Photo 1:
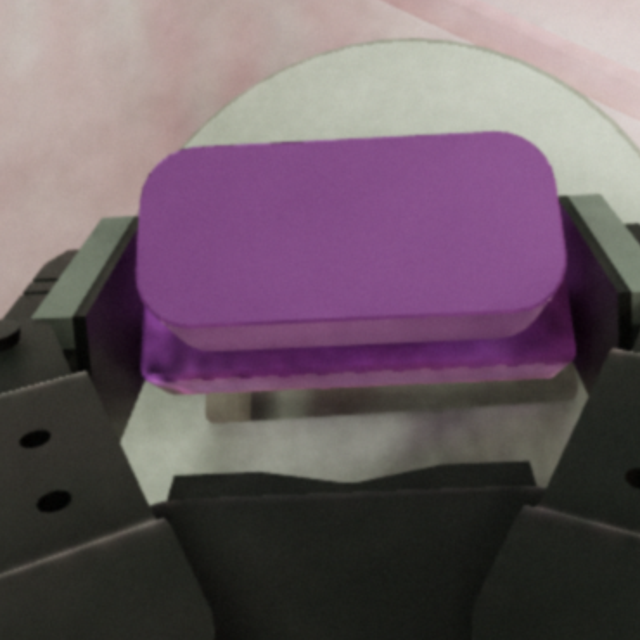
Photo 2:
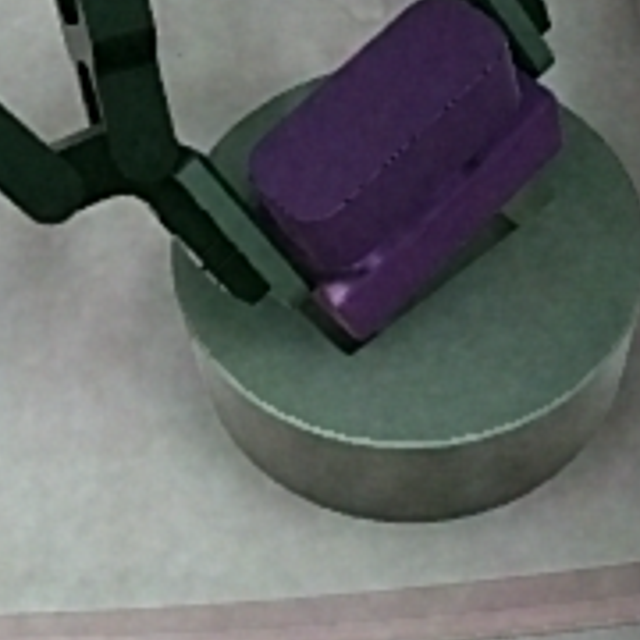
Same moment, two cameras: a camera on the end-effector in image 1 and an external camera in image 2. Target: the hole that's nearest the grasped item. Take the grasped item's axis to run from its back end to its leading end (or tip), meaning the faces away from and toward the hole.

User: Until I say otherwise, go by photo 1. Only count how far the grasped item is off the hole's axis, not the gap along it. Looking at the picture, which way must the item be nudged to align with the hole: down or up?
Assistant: Down
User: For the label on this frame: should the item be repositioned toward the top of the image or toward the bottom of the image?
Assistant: Bottom
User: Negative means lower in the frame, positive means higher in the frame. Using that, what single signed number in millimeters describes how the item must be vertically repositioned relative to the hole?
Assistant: -2 mm
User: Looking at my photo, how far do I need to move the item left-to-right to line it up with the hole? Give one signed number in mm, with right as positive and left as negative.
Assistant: +1 mm
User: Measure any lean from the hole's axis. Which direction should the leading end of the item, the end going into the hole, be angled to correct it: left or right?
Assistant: right
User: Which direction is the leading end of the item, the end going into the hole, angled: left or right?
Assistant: left
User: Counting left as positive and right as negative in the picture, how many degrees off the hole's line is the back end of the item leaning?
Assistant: -14°
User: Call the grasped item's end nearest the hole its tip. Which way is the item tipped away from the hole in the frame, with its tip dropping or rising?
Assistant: rising
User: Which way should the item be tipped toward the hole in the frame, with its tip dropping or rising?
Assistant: dropping
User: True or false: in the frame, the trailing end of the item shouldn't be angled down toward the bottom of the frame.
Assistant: True
